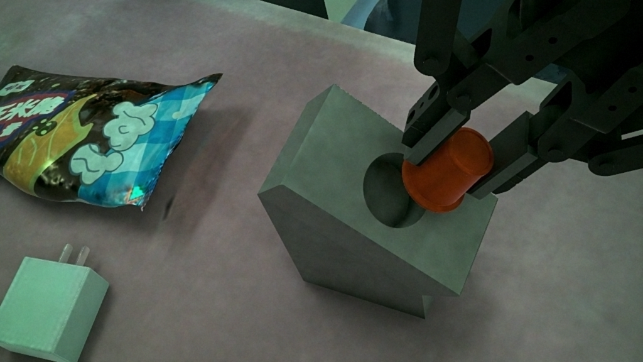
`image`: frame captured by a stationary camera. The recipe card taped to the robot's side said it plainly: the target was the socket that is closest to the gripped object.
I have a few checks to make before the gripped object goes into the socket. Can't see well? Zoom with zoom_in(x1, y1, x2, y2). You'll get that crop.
zoom_in(300, 90, 500, 290)
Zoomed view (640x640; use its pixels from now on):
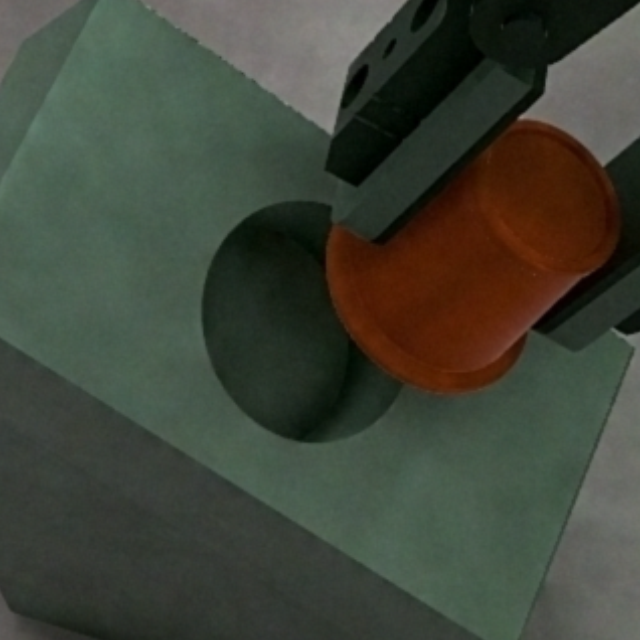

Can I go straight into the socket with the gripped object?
No. Tilt the gripped object's back end 15° toward the bottom of the picture and 4° toward the viewer, pivoting on its leading end. Move the gripped object 1.53 cm toward the viewer. Then slide it straight in.
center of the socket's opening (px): (310, 320)
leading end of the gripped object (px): (424, 289)
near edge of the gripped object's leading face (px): (333, 311)
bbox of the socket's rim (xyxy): [202, 200, 413, 443]
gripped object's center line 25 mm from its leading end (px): (532, 207)
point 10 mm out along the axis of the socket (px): (350, 310)
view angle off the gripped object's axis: 42°
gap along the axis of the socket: 0.54 cm
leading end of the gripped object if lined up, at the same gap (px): (331, 315)
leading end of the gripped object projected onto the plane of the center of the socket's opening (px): (402, 295)
